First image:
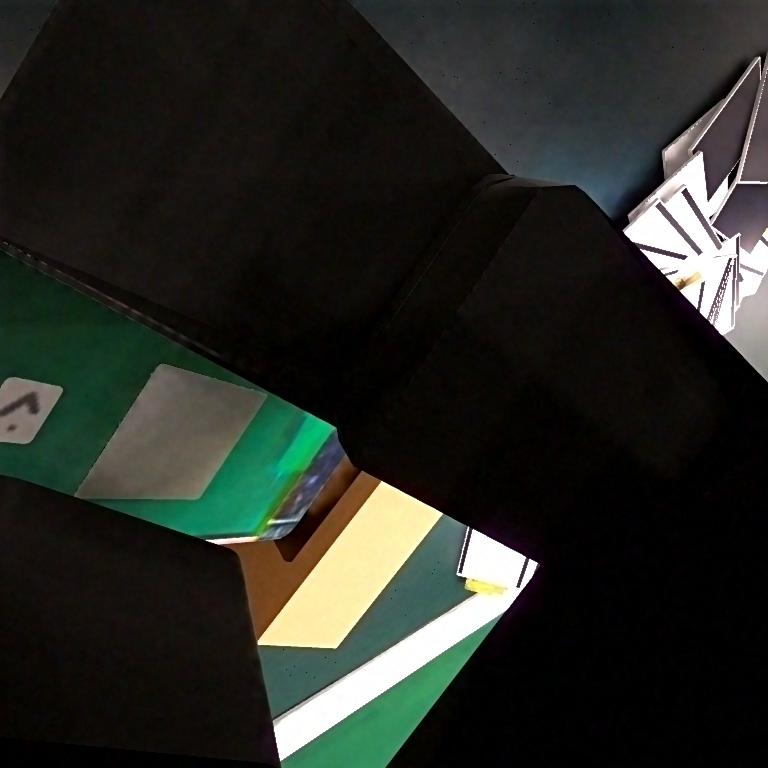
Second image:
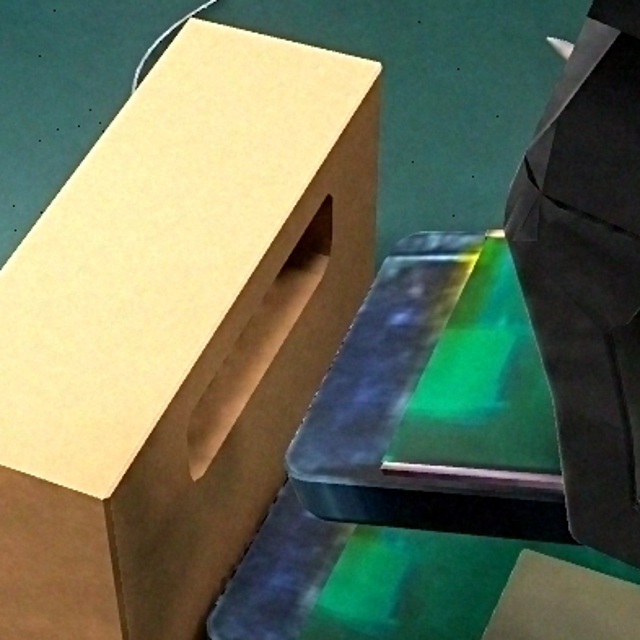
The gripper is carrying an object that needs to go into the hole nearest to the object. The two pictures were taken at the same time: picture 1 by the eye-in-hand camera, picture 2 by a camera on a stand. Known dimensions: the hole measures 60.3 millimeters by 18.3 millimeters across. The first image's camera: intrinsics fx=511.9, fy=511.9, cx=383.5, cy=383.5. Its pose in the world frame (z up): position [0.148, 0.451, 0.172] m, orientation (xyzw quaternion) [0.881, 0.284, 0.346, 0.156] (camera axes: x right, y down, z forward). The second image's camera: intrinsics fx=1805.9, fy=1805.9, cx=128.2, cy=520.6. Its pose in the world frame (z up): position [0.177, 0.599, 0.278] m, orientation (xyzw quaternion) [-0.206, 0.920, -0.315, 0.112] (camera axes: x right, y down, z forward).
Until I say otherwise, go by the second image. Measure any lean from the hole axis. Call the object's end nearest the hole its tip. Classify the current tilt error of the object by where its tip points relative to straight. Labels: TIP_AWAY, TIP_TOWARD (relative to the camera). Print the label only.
TIP_AWAY
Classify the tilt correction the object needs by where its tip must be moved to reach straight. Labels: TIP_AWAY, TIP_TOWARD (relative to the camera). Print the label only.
TIP_TOWARD
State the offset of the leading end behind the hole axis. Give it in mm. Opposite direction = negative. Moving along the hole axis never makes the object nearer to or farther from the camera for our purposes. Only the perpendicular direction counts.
-18.4
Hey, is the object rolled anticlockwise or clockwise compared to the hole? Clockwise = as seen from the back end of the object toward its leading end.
Anticlockwise
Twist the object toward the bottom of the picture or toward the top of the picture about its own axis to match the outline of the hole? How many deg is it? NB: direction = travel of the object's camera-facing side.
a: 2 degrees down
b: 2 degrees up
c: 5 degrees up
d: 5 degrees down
b
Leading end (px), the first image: [328, 451]
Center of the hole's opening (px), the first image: [329, 479]
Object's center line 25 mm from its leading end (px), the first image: [276, 441]
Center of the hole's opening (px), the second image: [264, 335]
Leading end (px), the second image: [347, 370]
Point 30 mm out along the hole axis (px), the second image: [429, 384]
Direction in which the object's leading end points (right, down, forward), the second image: [-0.83, -0.09, 0.54]
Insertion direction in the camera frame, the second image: [-0.89, -0.31, 0.33]
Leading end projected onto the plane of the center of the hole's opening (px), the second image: [229, 334]
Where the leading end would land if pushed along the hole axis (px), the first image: [372, 470]
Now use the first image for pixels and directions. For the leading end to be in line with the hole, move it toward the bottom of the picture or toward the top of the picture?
Down
